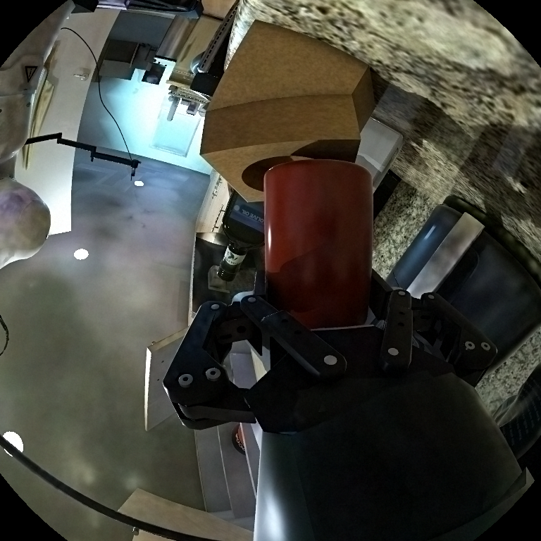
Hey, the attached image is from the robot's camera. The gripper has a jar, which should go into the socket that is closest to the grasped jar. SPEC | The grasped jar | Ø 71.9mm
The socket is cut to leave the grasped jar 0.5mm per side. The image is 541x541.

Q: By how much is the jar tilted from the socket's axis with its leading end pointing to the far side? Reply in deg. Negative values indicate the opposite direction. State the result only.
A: -13
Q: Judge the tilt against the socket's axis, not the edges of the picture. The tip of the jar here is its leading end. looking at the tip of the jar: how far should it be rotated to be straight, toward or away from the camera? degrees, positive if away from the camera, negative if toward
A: +13°
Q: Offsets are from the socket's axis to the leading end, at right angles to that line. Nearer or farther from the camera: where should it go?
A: farther
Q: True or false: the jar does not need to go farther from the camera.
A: False
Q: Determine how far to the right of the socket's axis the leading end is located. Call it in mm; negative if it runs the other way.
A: 21.4
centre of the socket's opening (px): [288, 178]
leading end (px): [317, 171]
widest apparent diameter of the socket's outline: 93 px
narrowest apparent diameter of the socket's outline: 38 px
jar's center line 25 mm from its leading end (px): [318, 208]
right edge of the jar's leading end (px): [367, 173]
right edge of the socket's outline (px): [334, 177]
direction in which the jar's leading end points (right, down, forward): [-0.02, -0.98, -0.19]
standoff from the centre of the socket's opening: 7.5 mm
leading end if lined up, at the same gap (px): [288, 187]
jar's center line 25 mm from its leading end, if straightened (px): [319, 206]
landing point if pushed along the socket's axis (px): [317, 162]
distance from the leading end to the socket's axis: 34.0 mm
